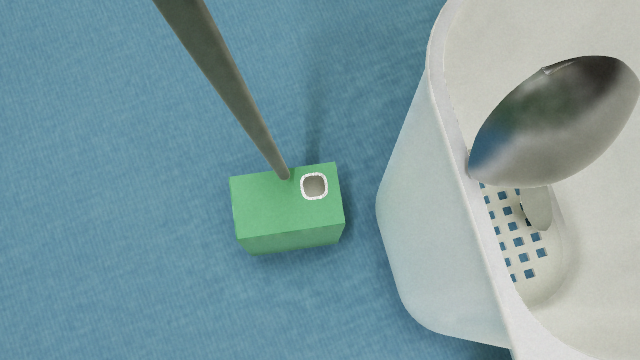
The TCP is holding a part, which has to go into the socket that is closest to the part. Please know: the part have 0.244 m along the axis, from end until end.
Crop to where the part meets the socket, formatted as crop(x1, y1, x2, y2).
crop(220, 130, 340, 250)
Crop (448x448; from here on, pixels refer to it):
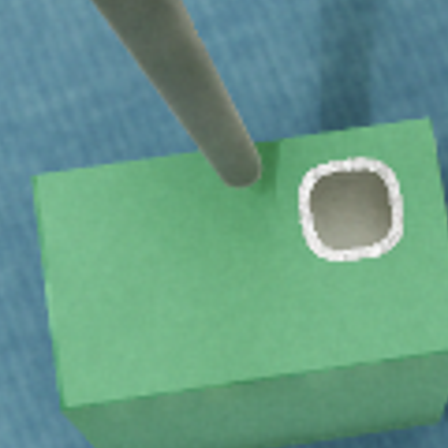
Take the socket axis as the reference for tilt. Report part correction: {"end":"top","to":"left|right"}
{"end":"top","to":"right"}
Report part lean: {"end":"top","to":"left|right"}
{"end":"top","to":"left"}
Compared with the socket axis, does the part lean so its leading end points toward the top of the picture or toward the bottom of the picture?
Down
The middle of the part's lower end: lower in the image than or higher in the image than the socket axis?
Higher
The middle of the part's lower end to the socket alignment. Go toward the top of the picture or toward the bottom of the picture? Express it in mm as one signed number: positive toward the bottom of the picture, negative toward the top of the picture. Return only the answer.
2
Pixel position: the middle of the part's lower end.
(241, 169)
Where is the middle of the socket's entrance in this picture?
(351, 209)
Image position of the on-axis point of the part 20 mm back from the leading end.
(193, 89)
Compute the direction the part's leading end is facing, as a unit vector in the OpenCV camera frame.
[0.11, 0.26, 0.96]
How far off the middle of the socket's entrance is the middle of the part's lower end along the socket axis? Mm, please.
Unclear from nearly end-on: about 0 to 17 mm. A side view would help.
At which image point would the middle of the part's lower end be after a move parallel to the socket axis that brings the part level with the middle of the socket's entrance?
(243, 183)
